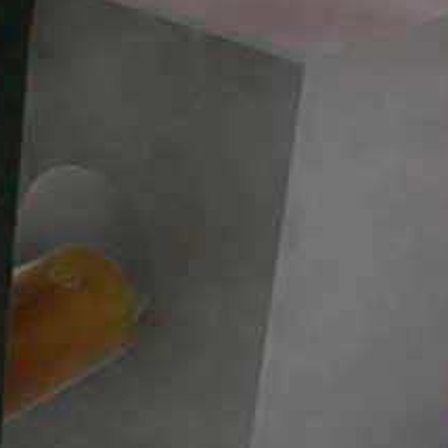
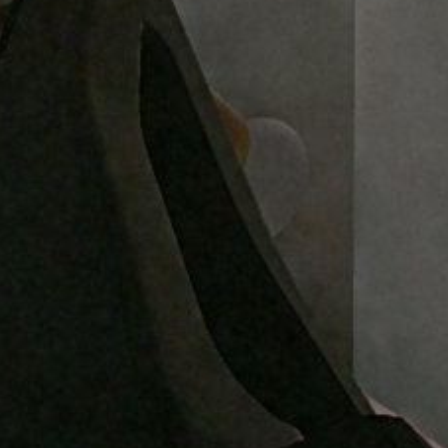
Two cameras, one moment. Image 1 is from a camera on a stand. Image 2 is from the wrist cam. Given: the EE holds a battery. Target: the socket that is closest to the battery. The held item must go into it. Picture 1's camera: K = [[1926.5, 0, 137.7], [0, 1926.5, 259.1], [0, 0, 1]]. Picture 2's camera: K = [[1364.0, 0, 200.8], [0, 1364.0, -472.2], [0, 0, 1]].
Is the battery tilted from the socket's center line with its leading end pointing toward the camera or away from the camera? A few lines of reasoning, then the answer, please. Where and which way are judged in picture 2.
If it were straight, the battery would be seen about 37° from end-on
It's seen about 40° from end-on
Its back end leans 40 - 37 = 3° away from the camera, so its leading end points toward the camera
So: Toward

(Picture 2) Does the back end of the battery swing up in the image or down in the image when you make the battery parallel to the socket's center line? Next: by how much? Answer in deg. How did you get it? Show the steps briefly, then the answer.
Leading end at (220, 157)
10 mm back along its center line: (178, 119)
If it were straight, that would be at (178, 123)
The difference has a component of 2.8 px up in the image
At about 9.12 px/mm, that's 2.8 / 9.12 = 0.3 mm
Its back end leans asin(0.3 / 10) = 2° that way, so its leading end points down in the image
So: 2° down

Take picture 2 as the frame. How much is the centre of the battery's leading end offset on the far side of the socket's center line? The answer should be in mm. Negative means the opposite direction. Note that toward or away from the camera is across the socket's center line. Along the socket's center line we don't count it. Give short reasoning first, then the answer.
Picture 2: leading end at (220, 157), socket at (253, 179)
Picture 1: leading end at (99, 297), socket at (83, 251)
Let g be the gap along the axis, d the offset away from picture 2's camera, and s the offset downward in picture 2
s ≈ 0.3 mm
In picture 2 it looks 4.6 mm out along the axis: 0.58 g + 0.81 d = 4.6
In picture 1 it looks 0.2 mm out along the axis: 0.69 g - 0.21 d - 0.69 s = 0.2
Solving: g = 1.9 mm, d = 4.3 mm
So: 4.3
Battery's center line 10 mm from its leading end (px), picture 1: (19, 339)
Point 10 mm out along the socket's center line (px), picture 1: (2, 284)
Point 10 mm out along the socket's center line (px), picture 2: (211, 146)
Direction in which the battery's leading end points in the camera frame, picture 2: [0.51, 0.69, 0.52]
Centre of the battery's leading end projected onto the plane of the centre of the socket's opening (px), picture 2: (228, 163)
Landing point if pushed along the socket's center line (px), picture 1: (114, 290)

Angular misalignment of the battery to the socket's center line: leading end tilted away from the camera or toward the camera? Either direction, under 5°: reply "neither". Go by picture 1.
neither

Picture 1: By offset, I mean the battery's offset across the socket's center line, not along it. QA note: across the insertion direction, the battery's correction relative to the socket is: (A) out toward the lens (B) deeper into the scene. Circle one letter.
B

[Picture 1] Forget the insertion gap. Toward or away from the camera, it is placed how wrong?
Too much toward the camera
